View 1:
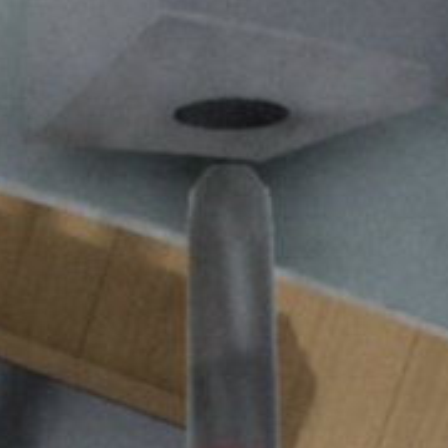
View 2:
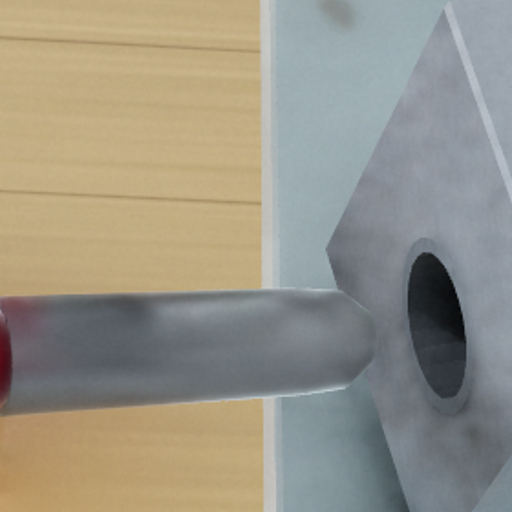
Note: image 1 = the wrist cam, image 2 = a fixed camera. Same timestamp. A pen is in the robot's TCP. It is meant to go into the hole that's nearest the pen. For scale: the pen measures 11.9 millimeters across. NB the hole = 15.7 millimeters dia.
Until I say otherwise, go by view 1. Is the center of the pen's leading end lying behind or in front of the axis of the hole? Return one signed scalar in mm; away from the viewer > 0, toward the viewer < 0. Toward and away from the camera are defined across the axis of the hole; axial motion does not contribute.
0.4
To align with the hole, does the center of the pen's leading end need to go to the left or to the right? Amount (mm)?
Right, 0.4 mm
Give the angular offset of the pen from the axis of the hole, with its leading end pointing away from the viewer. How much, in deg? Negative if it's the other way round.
7.4
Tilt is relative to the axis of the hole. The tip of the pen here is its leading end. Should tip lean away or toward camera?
toward
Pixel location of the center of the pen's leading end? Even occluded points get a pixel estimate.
(229, 166)
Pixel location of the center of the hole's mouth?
(231, 114)
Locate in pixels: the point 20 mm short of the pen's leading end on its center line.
(231, 312)
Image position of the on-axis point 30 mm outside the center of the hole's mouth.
(235, 334)
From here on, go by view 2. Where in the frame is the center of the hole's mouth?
(436, 326)
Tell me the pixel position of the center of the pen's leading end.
(371, 337)
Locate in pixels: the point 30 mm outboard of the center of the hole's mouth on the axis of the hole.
(165, 371)
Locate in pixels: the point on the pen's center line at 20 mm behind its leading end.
(192, 346)
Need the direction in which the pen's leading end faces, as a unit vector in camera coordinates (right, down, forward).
[0.88, -0.05, 0.46]
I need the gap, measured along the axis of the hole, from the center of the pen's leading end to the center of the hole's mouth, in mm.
7.2 mm
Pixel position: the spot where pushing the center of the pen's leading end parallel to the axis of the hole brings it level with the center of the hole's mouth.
(434, 327)
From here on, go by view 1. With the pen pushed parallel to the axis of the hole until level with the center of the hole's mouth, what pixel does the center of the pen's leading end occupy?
(228, 115)
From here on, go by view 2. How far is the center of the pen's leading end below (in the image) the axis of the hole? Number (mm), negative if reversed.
0.1
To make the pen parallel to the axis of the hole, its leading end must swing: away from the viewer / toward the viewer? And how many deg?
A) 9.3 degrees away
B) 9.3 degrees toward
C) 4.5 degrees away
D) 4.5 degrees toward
D
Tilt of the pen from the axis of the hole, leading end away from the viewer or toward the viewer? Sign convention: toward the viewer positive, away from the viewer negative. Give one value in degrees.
-4.5
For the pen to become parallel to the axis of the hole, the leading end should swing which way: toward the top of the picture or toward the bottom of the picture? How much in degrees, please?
Up, 5.9 degrees
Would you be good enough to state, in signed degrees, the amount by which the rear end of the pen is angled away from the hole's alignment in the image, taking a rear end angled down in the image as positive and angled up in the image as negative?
-5.9°
